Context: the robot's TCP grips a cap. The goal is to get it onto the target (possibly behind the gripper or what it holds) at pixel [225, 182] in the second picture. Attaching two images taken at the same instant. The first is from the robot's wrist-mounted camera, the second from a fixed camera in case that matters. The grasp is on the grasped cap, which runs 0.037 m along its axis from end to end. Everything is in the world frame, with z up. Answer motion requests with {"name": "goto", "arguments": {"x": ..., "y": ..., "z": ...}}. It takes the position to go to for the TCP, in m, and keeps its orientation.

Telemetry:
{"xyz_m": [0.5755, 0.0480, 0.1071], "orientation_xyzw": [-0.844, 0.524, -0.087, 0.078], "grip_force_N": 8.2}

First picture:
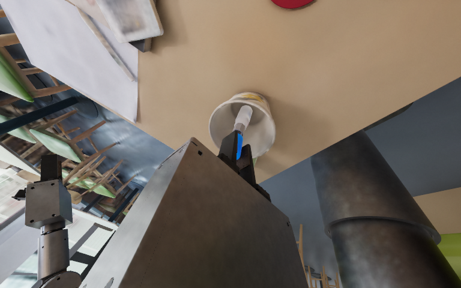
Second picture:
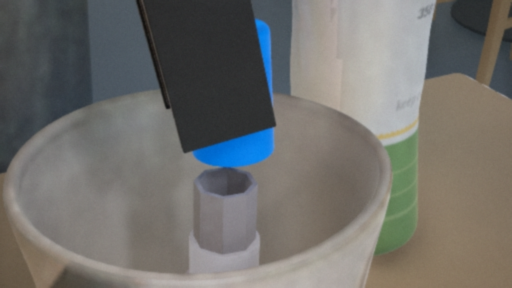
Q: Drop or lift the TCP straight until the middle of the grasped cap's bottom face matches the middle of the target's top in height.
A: {"name": "goto", "arguments": {"x": 0.5755, "y": 0.0480, "z": 0.0975}}
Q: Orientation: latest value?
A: [-0.844, 0.524, -0.087, 0.078]
